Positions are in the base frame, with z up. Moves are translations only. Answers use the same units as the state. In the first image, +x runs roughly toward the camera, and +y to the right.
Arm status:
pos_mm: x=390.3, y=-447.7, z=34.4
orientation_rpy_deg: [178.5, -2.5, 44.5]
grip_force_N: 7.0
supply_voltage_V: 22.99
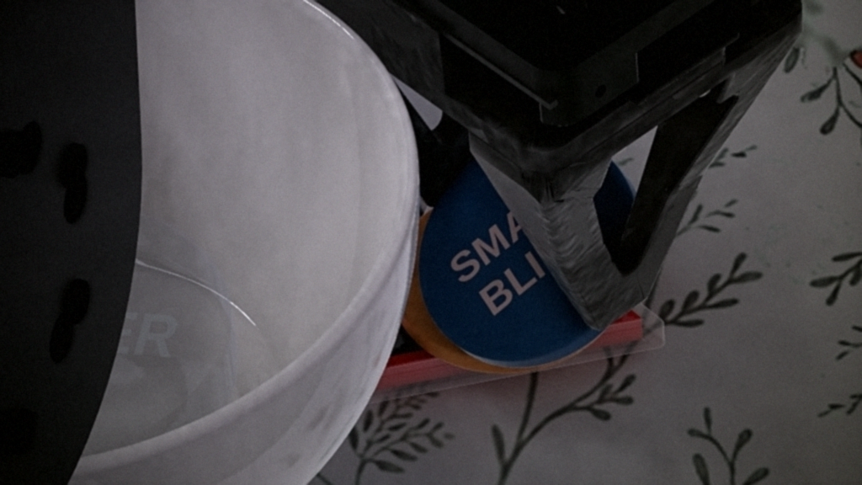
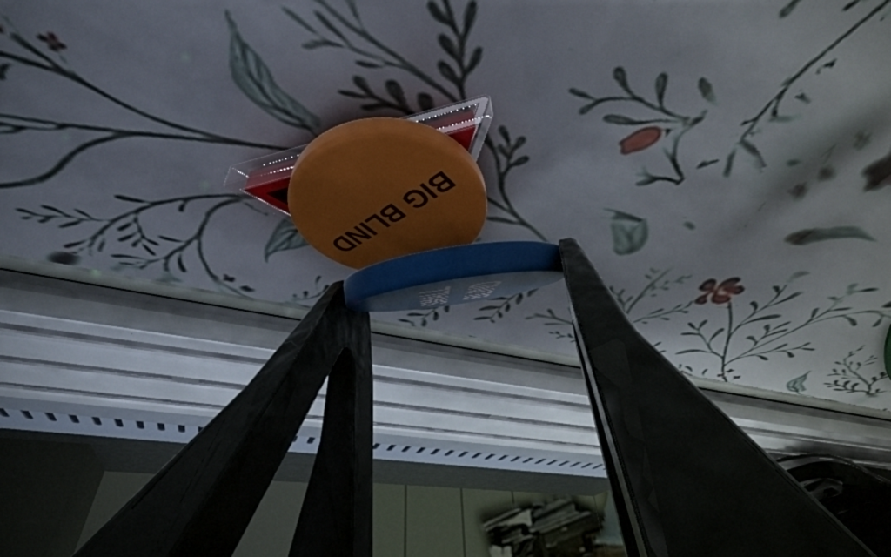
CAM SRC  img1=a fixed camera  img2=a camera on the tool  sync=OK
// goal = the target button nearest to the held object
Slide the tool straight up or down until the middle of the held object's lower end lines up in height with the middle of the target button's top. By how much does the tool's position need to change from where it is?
x=0.0, y=0.0, z=-18.3

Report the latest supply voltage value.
22.99 V
